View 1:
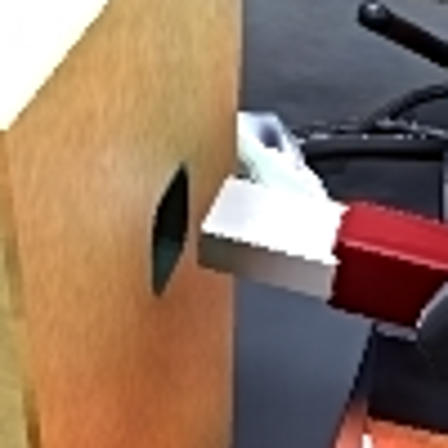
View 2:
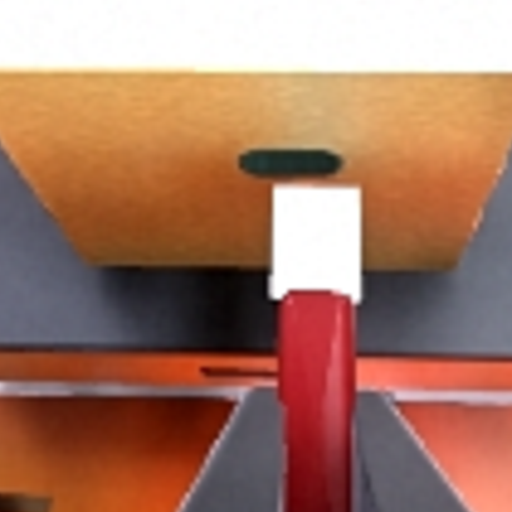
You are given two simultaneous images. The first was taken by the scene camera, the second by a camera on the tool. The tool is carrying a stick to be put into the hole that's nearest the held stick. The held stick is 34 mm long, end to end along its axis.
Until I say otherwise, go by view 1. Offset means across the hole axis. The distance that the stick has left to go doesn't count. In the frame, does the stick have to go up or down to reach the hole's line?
It has to go down in the frame.
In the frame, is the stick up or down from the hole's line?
It's up from the line in the frame.
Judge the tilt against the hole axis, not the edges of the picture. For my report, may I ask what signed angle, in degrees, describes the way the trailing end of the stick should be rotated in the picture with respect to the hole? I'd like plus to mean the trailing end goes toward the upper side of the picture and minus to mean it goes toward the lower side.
+3.0°
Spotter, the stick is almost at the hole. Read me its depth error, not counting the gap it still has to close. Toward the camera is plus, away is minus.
-2.0 mm
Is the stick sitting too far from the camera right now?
Yes
